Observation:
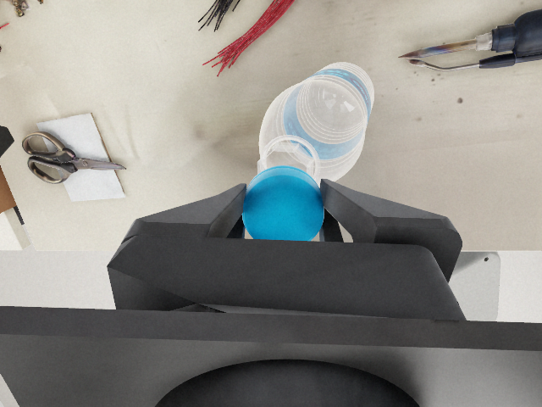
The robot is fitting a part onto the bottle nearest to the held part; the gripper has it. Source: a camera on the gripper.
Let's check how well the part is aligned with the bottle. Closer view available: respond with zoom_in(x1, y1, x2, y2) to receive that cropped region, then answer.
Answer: zoom_in(190, 130, 360, 300)
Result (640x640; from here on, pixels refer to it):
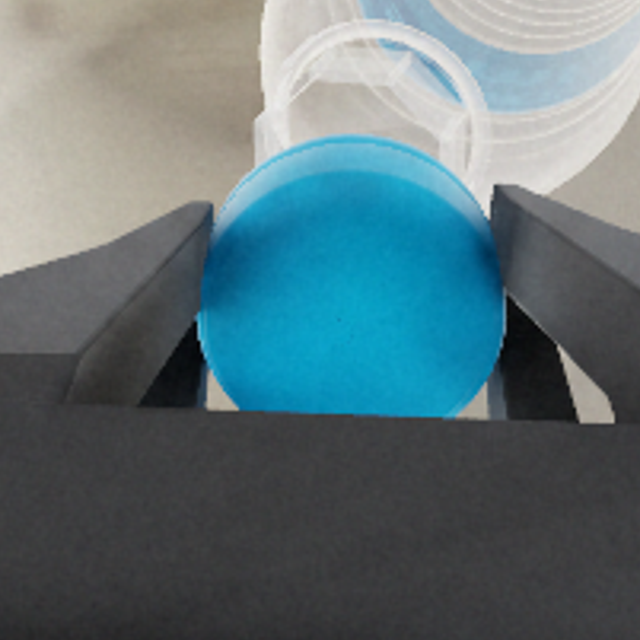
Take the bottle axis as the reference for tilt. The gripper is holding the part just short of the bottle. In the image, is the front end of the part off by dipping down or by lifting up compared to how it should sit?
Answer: down
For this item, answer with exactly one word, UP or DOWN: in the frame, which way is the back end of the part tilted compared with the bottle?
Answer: UP
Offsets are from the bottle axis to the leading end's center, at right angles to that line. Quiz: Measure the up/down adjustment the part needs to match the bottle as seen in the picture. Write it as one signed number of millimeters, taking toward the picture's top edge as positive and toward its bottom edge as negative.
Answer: +3.6 mm
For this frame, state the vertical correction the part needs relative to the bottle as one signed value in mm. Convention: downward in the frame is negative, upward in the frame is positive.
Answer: +3.6 mm
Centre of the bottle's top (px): [350, 168]
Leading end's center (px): [351, 272]
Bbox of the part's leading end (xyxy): [206, 132, 497, 403]
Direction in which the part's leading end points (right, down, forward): [0.03, -0.37, 0.93]
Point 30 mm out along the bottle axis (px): [278, 266]
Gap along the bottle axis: 22.0 mm
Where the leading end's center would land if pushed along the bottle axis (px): [396, 200]
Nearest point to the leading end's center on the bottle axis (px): [299, 237]
